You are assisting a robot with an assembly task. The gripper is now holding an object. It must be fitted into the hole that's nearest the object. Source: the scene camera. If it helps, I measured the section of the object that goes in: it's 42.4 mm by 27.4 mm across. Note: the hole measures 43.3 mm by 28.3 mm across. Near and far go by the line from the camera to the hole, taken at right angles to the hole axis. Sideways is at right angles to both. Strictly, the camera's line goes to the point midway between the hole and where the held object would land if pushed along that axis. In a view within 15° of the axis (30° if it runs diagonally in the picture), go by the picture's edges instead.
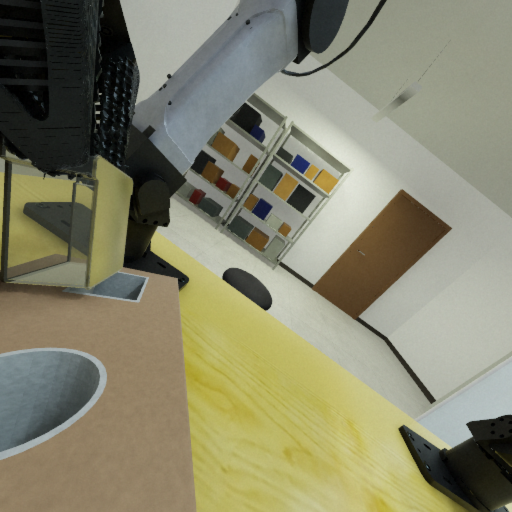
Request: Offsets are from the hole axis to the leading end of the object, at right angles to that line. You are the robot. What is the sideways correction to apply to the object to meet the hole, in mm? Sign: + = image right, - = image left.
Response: +17 mm
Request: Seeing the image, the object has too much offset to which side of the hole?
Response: The left
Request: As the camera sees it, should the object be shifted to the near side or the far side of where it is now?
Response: the far side
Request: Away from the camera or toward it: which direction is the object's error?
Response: Toward the camera.
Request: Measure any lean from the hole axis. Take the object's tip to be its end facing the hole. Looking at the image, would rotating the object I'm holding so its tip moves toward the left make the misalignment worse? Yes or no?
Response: No
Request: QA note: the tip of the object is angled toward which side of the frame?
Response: Right
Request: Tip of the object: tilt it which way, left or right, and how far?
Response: 7.9° to the left
